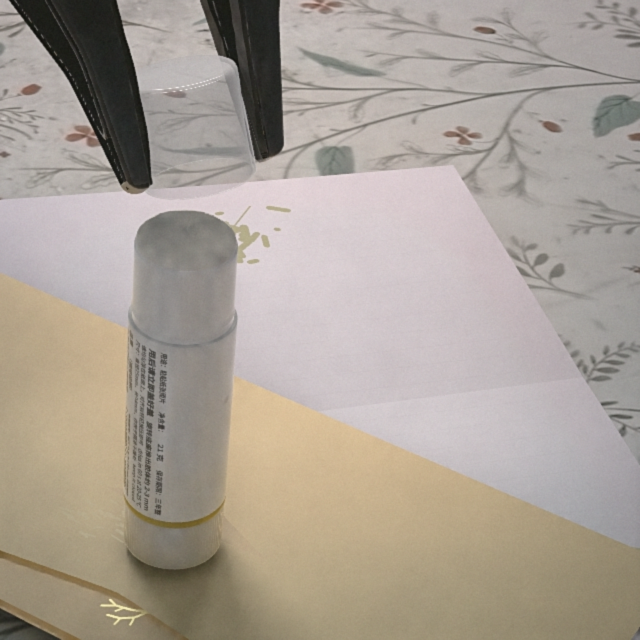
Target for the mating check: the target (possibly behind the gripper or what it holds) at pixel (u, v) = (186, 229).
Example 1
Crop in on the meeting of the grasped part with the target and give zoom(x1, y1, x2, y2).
zoom(80, 0, 370, 290)
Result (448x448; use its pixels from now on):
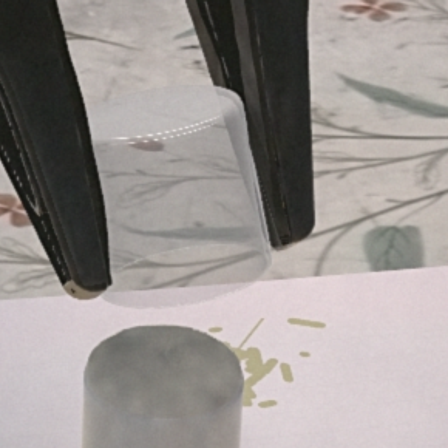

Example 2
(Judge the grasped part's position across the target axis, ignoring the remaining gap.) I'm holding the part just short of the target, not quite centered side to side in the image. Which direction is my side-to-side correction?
Leftward.

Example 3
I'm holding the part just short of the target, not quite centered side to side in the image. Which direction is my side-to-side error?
Rightward.

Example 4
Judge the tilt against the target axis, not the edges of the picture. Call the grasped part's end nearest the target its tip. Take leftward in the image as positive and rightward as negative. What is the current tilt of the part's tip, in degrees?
-13°

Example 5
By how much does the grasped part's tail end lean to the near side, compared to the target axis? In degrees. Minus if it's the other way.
-13

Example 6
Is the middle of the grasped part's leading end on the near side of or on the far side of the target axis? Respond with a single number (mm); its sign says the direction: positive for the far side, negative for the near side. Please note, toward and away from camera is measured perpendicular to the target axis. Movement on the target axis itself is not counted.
9.1
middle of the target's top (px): (165, 354)
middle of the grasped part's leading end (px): (185, 276)
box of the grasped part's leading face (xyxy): [97, 244, 273, 309]
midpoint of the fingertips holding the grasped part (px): (191, 256)
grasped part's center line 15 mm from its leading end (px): (167, 179)
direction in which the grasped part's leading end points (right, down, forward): [0.15, 0.91, 0.40]
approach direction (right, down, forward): [-0.08, 0.81, 0.58]
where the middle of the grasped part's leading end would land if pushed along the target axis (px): (183, 321)
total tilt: 18 degrees
